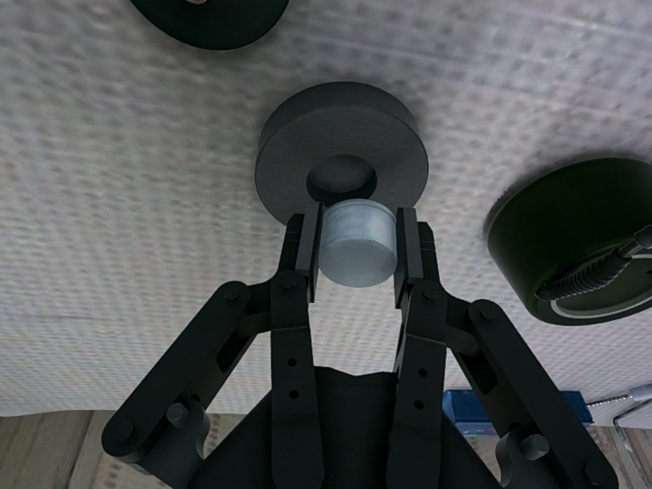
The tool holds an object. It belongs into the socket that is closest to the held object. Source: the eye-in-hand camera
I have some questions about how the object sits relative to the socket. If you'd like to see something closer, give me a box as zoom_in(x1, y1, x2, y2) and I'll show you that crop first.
zoom_in(270, 110, 450, 290)
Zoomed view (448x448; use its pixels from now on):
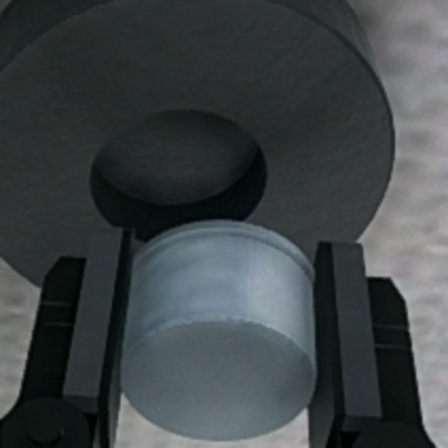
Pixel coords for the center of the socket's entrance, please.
(178, 182)
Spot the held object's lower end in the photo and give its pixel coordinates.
(220, 291)
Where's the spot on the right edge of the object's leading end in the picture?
(318, 289)
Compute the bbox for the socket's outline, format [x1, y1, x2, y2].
[89, 109, 266, 246]
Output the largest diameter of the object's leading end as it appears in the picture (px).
194
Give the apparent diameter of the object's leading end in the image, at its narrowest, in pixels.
135
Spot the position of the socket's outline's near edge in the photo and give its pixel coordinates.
(170, 109)
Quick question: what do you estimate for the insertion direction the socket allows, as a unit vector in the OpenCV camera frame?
[-0.03, -0.76, 0.65]
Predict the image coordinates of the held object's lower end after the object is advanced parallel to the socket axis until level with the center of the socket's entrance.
(207, 180)
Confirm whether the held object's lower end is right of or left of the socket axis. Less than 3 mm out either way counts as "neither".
right
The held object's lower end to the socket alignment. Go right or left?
left
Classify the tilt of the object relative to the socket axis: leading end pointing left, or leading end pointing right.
right
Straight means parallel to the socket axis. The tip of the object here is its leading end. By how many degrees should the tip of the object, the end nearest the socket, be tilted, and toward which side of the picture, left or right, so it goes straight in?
6° to the left
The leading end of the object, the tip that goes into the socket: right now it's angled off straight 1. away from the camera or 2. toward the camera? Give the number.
1
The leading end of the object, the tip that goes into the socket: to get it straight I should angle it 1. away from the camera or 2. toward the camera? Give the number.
2
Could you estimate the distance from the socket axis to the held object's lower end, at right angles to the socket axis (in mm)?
5.7
